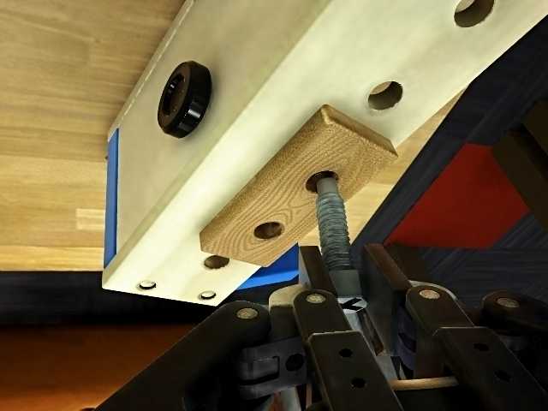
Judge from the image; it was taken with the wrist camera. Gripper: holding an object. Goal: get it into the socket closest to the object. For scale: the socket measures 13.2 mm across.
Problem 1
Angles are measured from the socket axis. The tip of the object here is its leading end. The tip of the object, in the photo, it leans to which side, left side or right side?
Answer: right

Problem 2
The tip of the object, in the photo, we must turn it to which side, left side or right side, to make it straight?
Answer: left

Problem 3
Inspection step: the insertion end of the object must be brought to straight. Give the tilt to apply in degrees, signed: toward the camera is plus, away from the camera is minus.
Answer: -4°

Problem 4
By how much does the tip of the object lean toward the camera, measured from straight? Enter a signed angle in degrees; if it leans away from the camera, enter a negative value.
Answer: 4°

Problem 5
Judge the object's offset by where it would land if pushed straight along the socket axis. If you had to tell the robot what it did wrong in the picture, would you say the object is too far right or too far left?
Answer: I'd say it's too far right.

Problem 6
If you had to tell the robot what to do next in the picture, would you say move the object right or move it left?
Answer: I'd say move it left.

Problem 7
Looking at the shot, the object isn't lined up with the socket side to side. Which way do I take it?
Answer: Left
